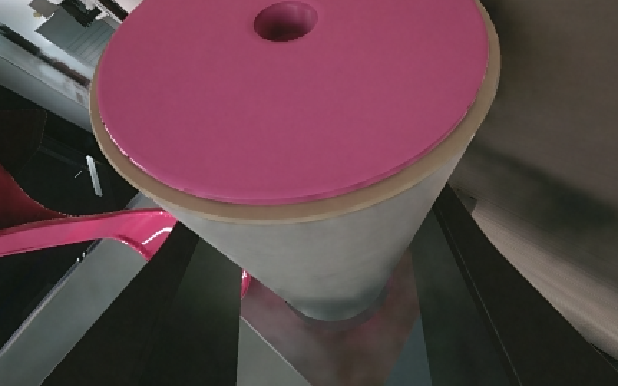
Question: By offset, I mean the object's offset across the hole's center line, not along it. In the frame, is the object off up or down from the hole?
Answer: up

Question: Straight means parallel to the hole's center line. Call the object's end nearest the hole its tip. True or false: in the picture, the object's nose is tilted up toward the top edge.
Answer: False

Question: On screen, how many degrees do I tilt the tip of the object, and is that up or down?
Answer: 17°, up

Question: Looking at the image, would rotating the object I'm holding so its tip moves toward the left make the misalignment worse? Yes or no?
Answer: Yes

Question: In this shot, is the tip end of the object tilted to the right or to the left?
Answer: It's tilted to the left.

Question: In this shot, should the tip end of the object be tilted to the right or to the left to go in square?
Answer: It should be tilted to the right.
